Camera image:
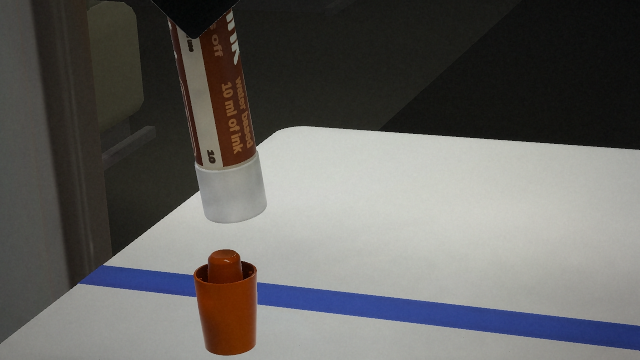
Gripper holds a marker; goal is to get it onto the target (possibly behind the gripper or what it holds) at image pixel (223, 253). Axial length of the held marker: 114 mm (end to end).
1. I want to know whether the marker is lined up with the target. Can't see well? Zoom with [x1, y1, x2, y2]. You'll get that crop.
[120, 100, 300, 280]
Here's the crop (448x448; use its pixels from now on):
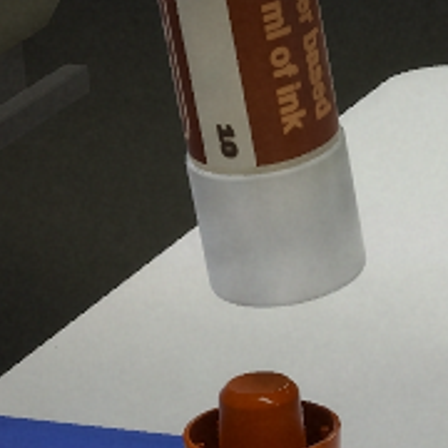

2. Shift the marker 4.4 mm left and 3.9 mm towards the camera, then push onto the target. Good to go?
Not yet. Tilt the marker's top 5.7 degrees right and 4.4 degrees away from the camera, pivoting on its leading end. Then make that move, and guide it straight on.

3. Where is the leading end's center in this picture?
(288, 272)

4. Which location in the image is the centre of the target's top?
(258, 383)

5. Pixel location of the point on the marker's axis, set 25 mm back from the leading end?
(251, 70)

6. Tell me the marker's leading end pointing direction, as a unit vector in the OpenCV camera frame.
[0.14, 0.90, 0.41]

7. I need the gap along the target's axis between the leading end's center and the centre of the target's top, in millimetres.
11.5 mm

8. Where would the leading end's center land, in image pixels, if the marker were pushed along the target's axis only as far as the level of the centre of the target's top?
(295, 367)

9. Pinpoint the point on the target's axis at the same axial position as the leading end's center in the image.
(250, 287)

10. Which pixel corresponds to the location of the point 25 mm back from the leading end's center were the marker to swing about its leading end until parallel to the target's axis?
(273, 61)

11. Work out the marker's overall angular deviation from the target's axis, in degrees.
7.2 degrees
